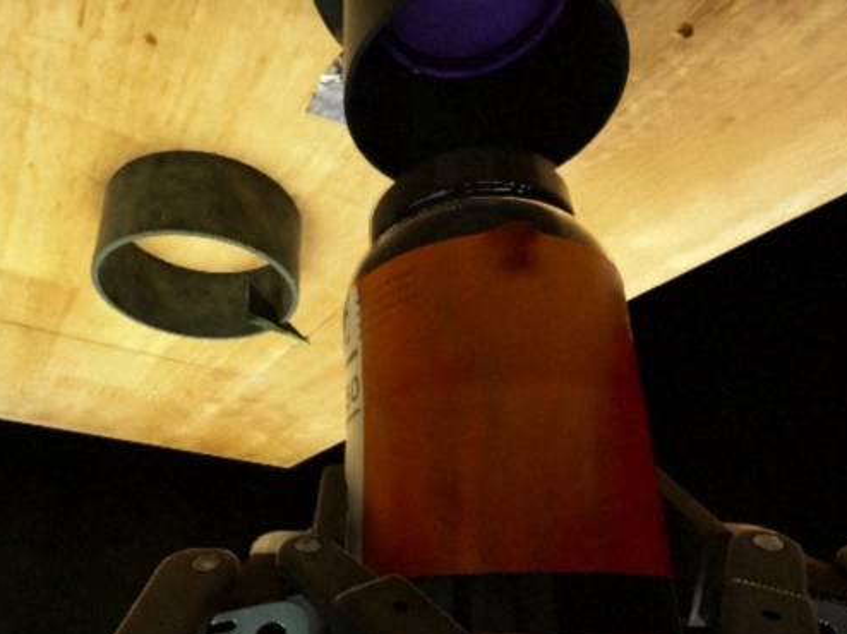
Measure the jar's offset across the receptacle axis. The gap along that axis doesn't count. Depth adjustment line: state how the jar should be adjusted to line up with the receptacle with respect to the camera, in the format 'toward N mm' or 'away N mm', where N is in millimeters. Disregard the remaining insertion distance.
toward 5.9 mm

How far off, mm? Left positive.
6.2 mm

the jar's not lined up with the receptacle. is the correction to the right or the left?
to the right
